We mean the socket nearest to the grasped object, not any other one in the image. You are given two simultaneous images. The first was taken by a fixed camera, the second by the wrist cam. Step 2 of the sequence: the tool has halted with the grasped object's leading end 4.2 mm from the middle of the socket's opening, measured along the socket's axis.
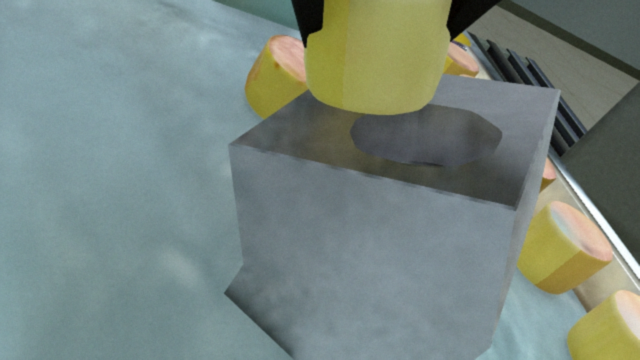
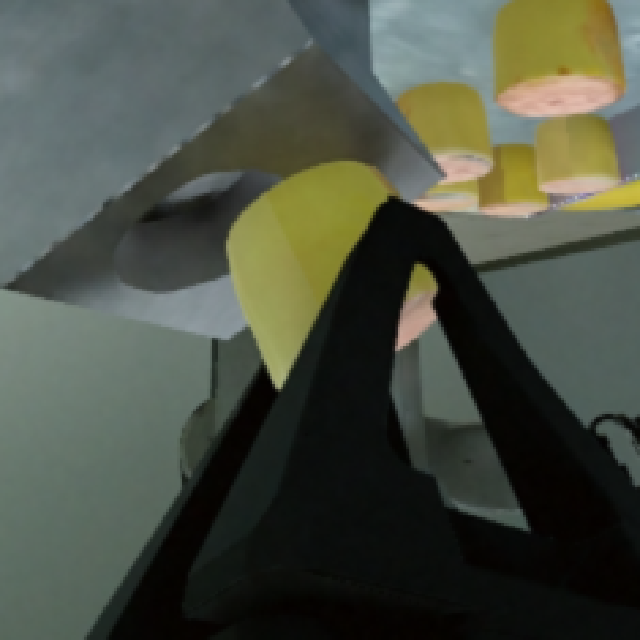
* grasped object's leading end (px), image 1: (368, 98)
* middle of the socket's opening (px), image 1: (424, 131)
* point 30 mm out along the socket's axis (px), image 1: (433, 18)
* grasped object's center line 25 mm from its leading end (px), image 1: (379, 8)
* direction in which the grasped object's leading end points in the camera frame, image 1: [-0.07, 0.89, 0.44]
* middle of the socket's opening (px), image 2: (206, 234)
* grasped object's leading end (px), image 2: (300, 204)
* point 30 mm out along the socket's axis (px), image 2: (261, 363)
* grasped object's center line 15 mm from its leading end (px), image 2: (331, 266)
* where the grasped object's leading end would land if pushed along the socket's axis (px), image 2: (291, 189)
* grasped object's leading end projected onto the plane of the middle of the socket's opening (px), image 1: (368, 111)

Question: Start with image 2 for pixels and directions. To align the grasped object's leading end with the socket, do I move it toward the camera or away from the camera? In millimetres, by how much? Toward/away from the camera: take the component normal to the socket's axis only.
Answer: away, 0.8 mm

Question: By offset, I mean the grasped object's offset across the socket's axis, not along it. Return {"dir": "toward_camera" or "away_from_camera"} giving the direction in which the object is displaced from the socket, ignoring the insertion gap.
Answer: {"dir": "toward_camera"}

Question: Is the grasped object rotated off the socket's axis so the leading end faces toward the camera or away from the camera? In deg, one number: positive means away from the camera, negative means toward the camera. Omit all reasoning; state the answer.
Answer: -7

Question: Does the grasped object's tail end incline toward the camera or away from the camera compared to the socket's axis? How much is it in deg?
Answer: away, 7°

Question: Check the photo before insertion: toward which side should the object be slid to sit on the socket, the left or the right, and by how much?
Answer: The left, 20.0 mm

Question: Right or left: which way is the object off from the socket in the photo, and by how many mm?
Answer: Right, 20.0 mm

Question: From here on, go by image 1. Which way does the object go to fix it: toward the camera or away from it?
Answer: Toward the camera, 12.3 mm.

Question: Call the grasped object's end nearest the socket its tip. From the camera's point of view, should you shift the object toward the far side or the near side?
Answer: The near side

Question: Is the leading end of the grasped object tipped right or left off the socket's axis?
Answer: left

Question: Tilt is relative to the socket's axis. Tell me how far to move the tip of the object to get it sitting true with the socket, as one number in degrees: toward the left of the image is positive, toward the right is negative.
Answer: -5°

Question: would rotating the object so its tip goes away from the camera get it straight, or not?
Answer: yes
